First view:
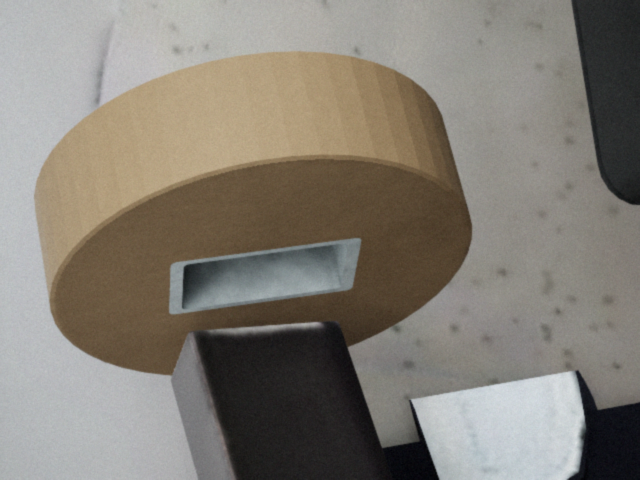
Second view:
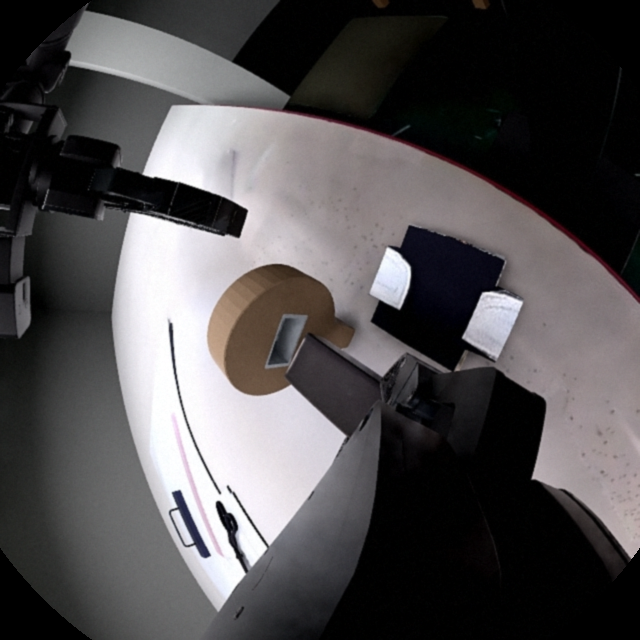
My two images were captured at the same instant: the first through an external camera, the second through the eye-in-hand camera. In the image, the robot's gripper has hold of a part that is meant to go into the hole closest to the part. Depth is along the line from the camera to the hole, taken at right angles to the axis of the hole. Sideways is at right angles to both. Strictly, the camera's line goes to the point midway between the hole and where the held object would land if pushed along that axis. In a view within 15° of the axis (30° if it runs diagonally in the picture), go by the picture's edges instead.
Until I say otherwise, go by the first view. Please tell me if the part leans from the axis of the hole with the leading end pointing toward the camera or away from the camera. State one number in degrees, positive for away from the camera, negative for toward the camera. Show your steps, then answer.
If it were straight, the part would be seen about 63° from end-on
It's seen about 58° from end-on
Its rear end leans 63 - 58 = 5° toward the camera, so its leading end points away from the camera
So: +5

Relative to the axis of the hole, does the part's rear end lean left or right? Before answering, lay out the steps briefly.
Leading end at [253, 348]
30 mm back along its center line: [284, 447]
If it were straight, that would be at [275, 454]
The difference has a component of 9.7 px right
At about 4.01 px/mm, that's 9.7 / 4.01 = 2.4 mm
Its rear end leans asin(2.4 / 30) = 5° that way, so its leading end points left
So: Right

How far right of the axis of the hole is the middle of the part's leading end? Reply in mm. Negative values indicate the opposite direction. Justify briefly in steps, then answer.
Leading end at [253, 348], hole at [264, 276]
Gap along the axis ≈ 15.8 mm
Pushed straight in, it lands at [242, 295]
Its miss has a component of 24.7 px left
Scale that way ≈ 3.86 px/mm
Offset = 24.7 / 3.86 = 6.4 mm
So: -6.4

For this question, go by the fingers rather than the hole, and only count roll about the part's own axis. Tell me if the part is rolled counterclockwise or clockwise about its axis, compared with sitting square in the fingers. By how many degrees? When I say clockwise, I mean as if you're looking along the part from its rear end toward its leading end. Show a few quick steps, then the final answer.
Across its leading end, its midline runs from [177, 354] to [327, 343]
Square in the fingers, that would run from [177, 354] to [327, 343]
So it's rolled about 0°
So: 0°

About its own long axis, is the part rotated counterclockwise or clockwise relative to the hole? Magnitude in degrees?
Clockwise, 13°

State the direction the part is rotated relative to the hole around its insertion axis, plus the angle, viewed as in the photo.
clockwise, 13°

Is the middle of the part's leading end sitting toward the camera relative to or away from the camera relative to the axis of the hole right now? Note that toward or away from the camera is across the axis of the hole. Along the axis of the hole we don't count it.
Away
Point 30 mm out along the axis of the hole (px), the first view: [286, 379]
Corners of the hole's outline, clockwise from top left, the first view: [183, 264], [348, 242], [340, 287], [181, 309]
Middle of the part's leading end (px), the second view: [304, 357]
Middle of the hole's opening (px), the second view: [286, 342]
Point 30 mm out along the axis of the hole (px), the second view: [310, 362]
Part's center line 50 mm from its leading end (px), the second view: [346, 391]
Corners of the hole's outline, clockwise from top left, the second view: [283, 318], [305, 318], [288, 362], [267, 365]
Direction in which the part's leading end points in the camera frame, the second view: [-0.62, -0.39, 0.68]
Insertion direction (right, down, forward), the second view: [-0.67, -0.45, 0.59]
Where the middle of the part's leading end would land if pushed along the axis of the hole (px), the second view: [292, 347]
